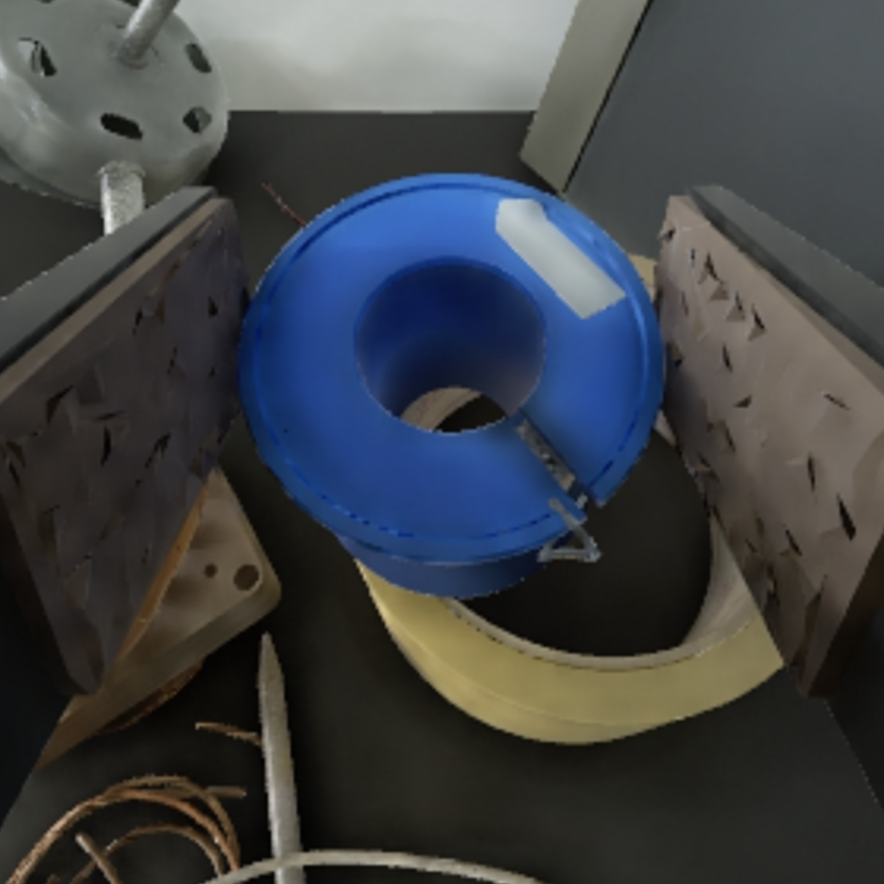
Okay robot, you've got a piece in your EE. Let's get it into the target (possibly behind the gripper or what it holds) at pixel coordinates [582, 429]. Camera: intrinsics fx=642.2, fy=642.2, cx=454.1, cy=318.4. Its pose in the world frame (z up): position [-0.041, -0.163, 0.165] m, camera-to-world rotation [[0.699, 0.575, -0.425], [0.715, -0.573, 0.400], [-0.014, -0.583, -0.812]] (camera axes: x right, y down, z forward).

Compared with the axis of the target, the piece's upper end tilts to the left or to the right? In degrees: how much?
2° right

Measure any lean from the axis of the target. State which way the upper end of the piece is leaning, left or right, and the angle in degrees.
Right, 2 degrees

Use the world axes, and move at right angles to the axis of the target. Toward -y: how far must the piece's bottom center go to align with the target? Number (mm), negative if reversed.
-22.8

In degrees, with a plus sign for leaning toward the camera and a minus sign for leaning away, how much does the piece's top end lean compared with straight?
+8°

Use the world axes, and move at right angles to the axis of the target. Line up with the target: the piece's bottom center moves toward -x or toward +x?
+x

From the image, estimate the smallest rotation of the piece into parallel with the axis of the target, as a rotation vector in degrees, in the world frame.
[-5, -6, 0]

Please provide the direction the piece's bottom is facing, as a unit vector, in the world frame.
[-0.10, 0.09, -0.99]

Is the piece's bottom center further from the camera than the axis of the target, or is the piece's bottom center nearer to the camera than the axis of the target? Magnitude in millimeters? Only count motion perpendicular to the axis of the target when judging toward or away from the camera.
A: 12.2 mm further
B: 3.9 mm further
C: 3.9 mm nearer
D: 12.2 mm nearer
D
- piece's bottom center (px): (454, 446)
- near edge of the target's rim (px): (559, 654)
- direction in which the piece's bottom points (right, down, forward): [0.01, 0.47, 0.88]
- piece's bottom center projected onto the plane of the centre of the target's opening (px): (455, 465)
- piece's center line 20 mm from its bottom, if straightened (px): (452, 391)
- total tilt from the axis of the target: 8°
